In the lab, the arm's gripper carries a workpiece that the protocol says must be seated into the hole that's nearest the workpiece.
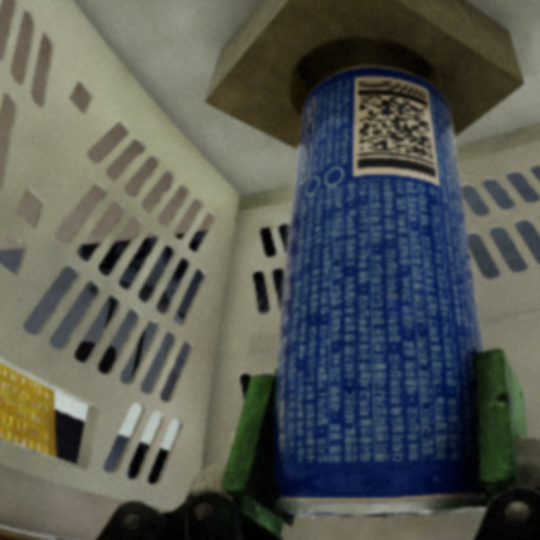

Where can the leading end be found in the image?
(376, 111)

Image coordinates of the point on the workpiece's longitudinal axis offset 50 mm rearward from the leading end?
(378, 231)

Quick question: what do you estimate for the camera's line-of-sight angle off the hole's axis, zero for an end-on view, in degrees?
46 deg

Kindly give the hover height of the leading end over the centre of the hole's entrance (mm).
1 mm

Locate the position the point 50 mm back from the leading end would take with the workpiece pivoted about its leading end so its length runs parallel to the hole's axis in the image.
(377, 232)

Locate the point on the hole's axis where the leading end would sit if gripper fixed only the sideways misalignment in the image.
(364, 96)

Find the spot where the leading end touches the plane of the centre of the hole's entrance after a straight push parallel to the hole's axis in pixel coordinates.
(376, 110)

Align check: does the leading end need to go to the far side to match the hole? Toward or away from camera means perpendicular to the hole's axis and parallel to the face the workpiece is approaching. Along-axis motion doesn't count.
No

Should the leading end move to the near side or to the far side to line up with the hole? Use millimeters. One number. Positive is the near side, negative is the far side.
8

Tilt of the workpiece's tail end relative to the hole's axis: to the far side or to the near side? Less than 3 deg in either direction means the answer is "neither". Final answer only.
neither

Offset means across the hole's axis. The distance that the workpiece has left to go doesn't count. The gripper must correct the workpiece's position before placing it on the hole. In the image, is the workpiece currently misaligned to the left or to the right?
To the right

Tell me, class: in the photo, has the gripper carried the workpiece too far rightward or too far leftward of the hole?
It has carried it too far rightward.

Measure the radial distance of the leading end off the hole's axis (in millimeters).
9 mm
